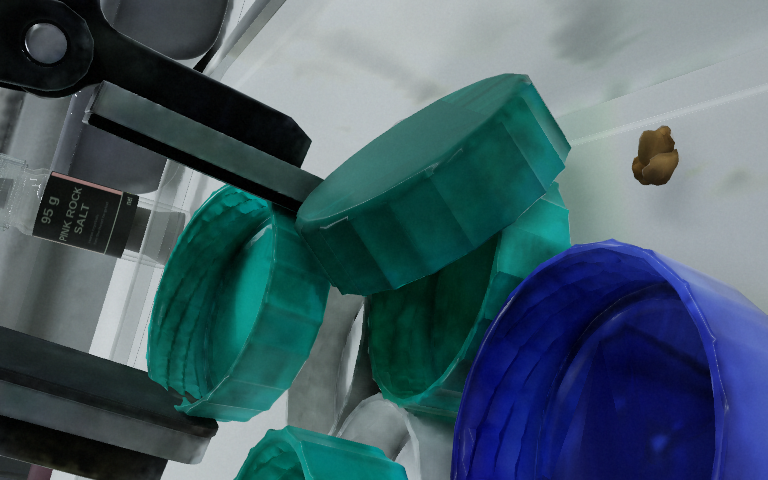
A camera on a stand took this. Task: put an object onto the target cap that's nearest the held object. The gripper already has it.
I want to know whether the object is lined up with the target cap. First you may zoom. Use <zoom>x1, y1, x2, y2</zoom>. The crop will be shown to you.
<zoom>70, 20, 530, 480</zoom>
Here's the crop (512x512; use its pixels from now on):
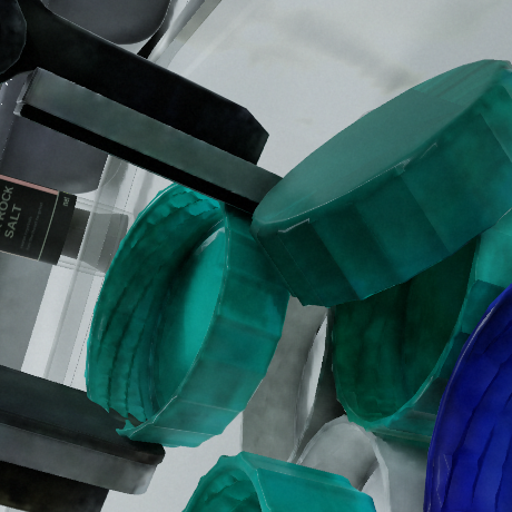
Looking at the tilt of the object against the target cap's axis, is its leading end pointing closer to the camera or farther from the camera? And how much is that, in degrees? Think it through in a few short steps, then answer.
If it were straight, the object would be seen about 76° from end-on
It's seen about 61° from end-on
Its back end leans 76 - 61 = 15° closer to the camera, so its leading end points farther from the camera
Answer: 15° farther
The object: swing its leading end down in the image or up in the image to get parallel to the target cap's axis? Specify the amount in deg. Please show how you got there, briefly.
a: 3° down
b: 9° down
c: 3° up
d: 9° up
Leading end at (217, 323)
10 mm back along its center line: (162, 304)
If it were straight, that would be at (155, 307)
The difference has a component of 4.0 px up in the image
At about 6.61 px/mm, that's 4.0 / 6.61 = 0.6 mm
Its back end leans asin(0.6 / 10) = 3° that way, so its leading end points down in the image
Answer: c
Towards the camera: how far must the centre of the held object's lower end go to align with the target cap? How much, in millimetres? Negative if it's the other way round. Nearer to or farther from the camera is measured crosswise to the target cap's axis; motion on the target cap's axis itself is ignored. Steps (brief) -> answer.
Leading end at (217, 323), target cap at (280, 370)
Gap along the axis ≈ 14.9 mm
Pushed straight on, it lands at (303, 344)
Its miss has a component of 16.3 px closer to the camera
Scale that way ≈ 1.93 px/mm
Offset = 16.3 / 1.93 = 8.4 mm
Answer: -8.4
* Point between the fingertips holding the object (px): (203, 319)
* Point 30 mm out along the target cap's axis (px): (106, 329)
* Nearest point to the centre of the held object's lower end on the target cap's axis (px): (197, 350)
